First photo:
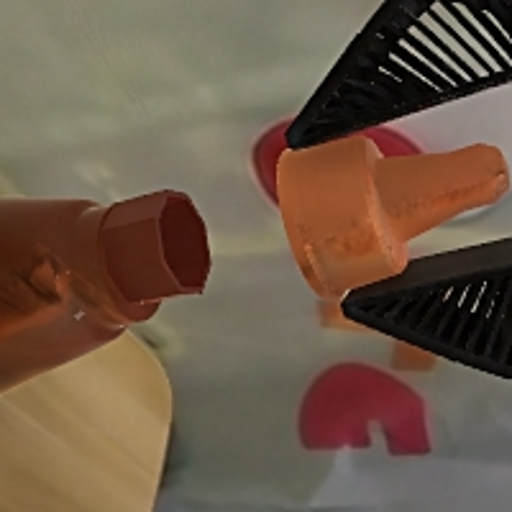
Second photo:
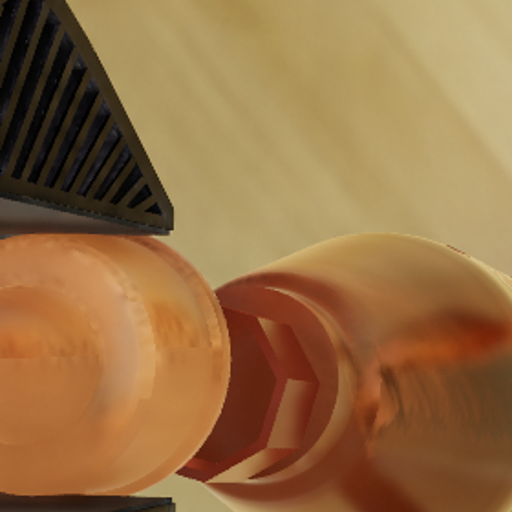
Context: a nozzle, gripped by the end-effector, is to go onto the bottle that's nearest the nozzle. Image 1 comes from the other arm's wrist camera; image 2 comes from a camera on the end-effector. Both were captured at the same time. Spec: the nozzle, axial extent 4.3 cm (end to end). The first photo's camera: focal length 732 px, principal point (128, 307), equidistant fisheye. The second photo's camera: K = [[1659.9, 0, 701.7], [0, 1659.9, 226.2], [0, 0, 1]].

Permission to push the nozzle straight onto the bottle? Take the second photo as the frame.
Not yet. Tilt the nozzle's tail end 4 deg toward the top of the picture, pivoting on its leading end. Shift the nozzle 1.9 mm toward the bottom of the picture. Then guide it straight on.
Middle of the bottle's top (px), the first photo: (184, 242)
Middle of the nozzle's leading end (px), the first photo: (308, 224)
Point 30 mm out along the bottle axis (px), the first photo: (311, 215)
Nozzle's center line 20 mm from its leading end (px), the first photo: (400, 198)
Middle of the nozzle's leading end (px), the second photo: (102, 362)
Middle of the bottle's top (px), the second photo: (197, 389)
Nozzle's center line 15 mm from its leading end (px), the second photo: (38, 363)
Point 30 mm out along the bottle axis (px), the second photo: (99, 377)
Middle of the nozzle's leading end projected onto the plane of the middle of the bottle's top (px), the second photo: (197, 375)
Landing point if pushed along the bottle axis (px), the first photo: (187, 250)
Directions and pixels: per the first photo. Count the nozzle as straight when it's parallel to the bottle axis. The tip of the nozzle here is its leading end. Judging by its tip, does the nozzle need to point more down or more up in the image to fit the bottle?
up
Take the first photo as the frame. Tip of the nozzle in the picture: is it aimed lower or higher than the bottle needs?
lower
